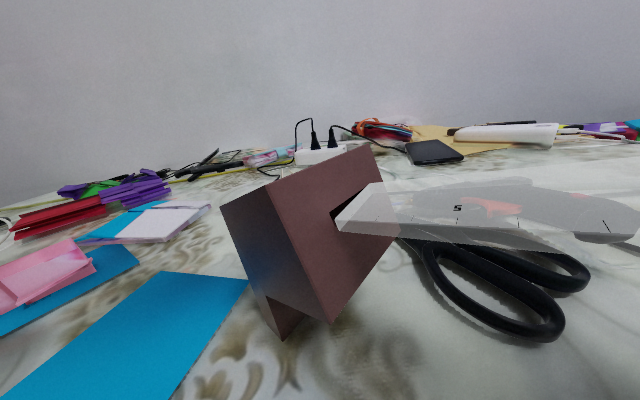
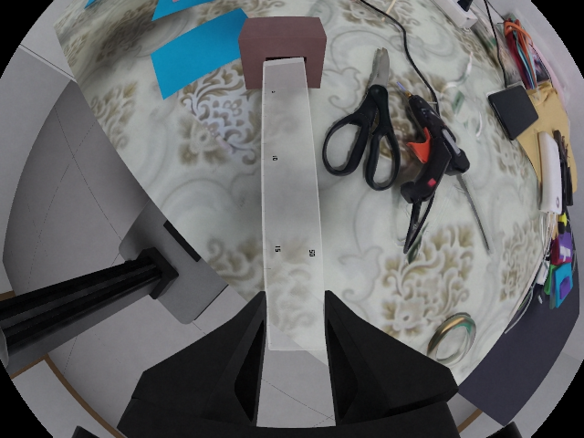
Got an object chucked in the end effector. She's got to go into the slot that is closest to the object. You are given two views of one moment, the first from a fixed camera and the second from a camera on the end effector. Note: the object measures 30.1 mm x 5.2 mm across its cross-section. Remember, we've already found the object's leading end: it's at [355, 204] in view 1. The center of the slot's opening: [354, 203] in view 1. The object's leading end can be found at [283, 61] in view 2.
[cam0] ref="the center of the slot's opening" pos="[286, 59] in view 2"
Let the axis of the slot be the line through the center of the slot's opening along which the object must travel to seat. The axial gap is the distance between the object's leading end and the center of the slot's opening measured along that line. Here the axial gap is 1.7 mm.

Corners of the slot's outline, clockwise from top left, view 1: [328, 212], [369, 184], [373, 195], [335, 227]
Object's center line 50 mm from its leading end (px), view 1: [538, 201]
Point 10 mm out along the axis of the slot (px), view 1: [374, 199]
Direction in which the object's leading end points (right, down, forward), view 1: [-0.72, 0.03, 0.69]
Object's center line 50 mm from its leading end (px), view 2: [285, 109]
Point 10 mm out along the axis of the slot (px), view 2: [286, 66]
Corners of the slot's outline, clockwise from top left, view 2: [265, 57], [306, 56], [306, 63], [265, 63]
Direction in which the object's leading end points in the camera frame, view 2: [-0.05, -0.98, 0.18]
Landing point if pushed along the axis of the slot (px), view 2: [283, 60]
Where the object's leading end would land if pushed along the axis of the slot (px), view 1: [351, 205]

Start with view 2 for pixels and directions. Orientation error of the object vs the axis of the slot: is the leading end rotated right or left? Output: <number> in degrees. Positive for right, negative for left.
-1

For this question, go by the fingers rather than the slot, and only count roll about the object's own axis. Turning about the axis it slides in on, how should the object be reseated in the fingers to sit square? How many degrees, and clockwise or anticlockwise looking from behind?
5 degrees clockwise

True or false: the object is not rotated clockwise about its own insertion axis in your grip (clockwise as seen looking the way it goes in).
True

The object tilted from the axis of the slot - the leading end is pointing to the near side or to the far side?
Near side

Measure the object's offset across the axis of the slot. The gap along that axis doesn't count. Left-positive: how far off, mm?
1.9 mm

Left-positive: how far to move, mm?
-1.9 mm

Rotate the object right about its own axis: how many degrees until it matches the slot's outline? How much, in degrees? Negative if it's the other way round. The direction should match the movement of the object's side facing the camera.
+7

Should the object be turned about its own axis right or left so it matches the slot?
Right
